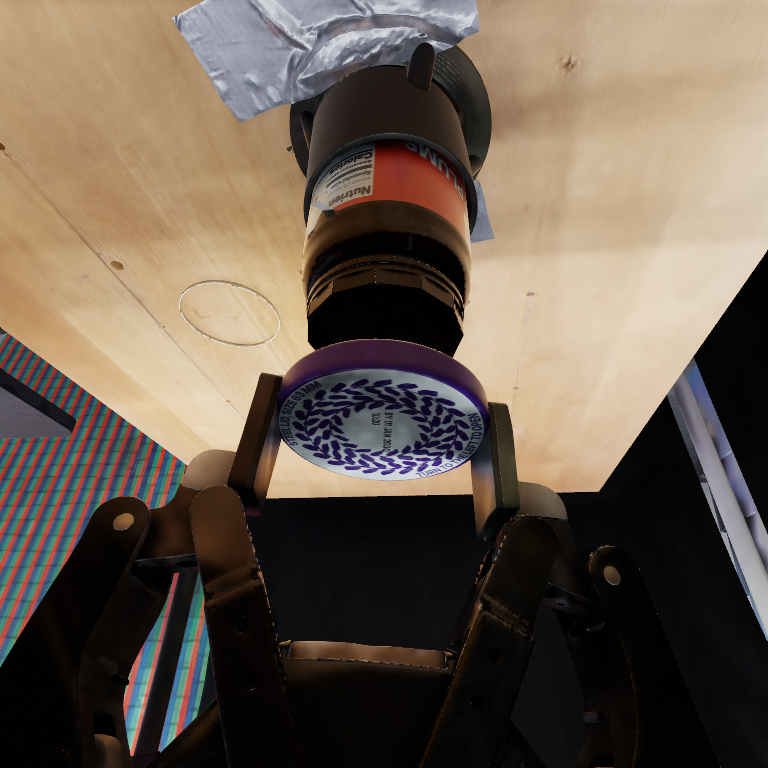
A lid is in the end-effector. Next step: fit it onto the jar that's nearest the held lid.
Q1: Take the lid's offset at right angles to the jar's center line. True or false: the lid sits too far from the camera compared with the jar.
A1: False

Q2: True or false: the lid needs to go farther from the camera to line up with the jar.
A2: True

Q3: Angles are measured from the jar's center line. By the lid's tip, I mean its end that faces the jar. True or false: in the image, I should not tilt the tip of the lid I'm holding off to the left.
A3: False

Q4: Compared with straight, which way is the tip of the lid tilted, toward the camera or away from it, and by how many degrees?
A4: Away from the camera, 5°

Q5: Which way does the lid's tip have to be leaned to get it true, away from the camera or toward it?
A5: Toward
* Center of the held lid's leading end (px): (382, 407)
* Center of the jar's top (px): (384, 338)
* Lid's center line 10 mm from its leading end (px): (380, 434)
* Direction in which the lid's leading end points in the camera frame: [0.06, -0.79, 0.60]
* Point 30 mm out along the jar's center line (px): (382, 407)
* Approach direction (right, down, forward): [0.03, -0.85, 0.53]
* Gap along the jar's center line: 35.8 mm
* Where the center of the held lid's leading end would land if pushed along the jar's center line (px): (385, 321)
